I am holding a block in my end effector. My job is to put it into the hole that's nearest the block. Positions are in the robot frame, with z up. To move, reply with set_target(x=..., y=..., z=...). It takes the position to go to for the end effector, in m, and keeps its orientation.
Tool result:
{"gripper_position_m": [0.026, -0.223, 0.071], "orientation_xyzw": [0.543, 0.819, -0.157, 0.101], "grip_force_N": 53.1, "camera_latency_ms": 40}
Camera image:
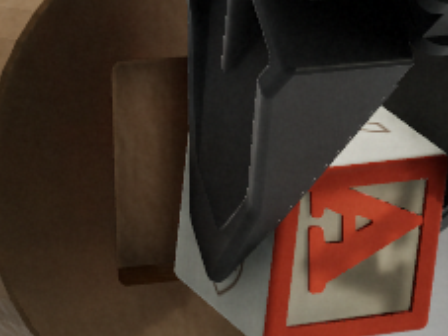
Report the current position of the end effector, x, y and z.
[0.026, -0.223, 0.071]

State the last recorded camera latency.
40 ms
